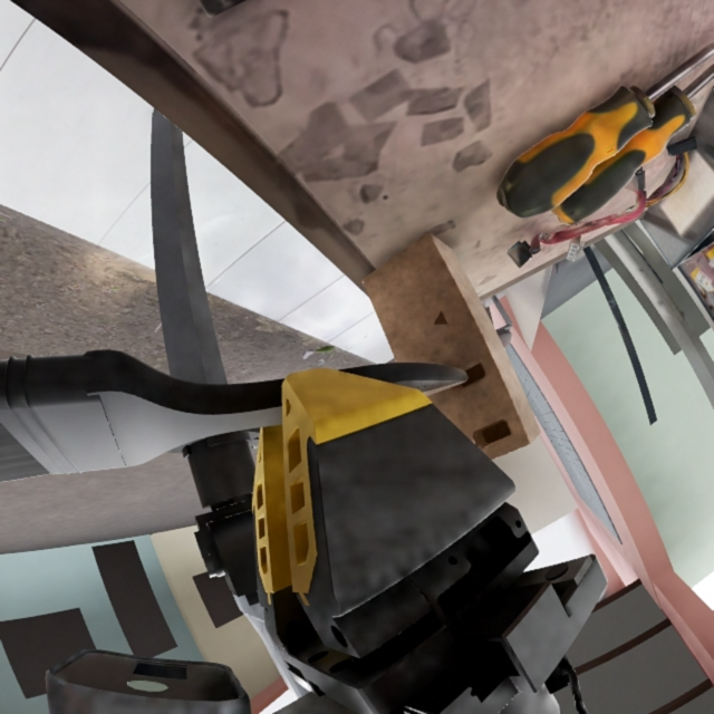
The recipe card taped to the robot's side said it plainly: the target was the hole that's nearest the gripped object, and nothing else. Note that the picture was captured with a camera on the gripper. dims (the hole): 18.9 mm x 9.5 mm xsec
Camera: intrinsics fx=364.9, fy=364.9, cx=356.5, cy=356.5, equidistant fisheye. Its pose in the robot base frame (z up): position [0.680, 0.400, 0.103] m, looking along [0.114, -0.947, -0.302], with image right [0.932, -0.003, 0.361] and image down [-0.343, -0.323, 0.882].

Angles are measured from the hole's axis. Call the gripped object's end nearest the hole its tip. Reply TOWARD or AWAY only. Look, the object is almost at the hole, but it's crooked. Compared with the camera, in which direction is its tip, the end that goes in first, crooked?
TOWARD
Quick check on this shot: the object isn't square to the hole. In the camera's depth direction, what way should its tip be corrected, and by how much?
Away from the camera, 20°
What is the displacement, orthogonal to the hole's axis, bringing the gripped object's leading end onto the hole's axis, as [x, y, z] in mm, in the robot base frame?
[0.0, 0.0, -0.1]
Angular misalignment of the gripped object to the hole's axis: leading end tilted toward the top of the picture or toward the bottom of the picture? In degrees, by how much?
up, 4°
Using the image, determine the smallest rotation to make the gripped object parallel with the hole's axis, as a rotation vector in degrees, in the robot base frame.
[3, 3, -20]
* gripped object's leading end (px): (465, 375)
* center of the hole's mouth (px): (466, 375)
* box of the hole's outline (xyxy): [446, 358, 487, 392]
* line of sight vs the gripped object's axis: 40°
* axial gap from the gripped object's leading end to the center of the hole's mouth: 2.3 mm
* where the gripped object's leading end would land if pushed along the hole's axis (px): (466, 375)
